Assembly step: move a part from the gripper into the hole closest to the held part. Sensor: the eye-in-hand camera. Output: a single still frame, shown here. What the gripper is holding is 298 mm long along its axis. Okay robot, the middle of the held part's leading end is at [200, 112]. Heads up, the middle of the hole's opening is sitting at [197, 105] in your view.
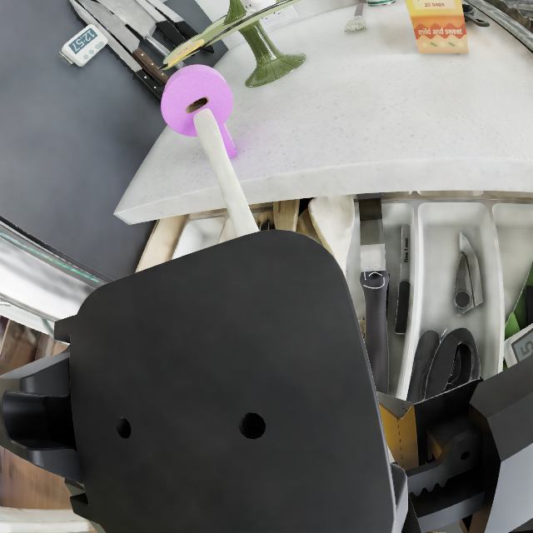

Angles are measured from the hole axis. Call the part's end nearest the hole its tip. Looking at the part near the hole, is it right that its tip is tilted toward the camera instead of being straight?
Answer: Yes
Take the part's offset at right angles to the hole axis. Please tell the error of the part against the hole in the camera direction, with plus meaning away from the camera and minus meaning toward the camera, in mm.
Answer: +4 mm
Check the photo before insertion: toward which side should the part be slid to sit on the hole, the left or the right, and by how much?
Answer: The left, 3 mm
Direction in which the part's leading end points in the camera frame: [-0.34, -0.87, 0.35]
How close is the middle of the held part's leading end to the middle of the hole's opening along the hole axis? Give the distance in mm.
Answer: Unclear at this size: probably 0 to 22 mm. A closer look would help.
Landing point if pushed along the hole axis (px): [200, 107]
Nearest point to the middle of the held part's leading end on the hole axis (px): [197, 109]
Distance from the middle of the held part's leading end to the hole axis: 4 mm
